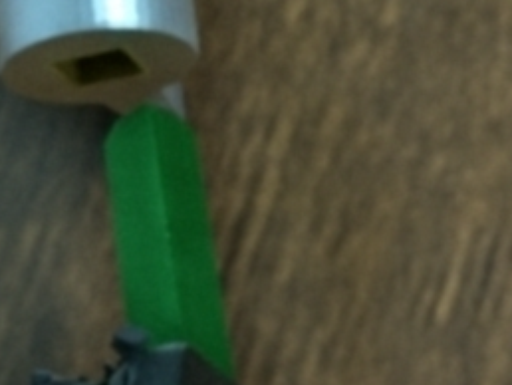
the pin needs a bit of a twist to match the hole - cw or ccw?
cw

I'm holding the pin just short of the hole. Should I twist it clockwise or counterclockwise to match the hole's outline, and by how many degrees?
Clockwise, 27.6 degrees.

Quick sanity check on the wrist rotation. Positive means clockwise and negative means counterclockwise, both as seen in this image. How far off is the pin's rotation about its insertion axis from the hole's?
-27.6°

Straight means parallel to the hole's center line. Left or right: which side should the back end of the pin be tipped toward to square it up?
Left

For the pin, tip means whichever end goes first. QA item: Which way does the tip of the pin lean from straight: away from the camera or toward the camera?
The tip leans 10.3° away from the camera.

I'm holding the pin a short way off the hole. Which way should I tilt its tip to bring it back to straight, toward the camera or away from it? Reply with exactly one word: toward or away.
toward

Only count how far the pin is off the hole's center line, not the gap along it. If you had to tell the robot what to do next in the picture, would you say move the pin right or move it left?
I'd say move it left.

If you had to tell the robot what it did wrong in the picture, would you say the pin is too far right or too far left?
I'd say it's too far right.
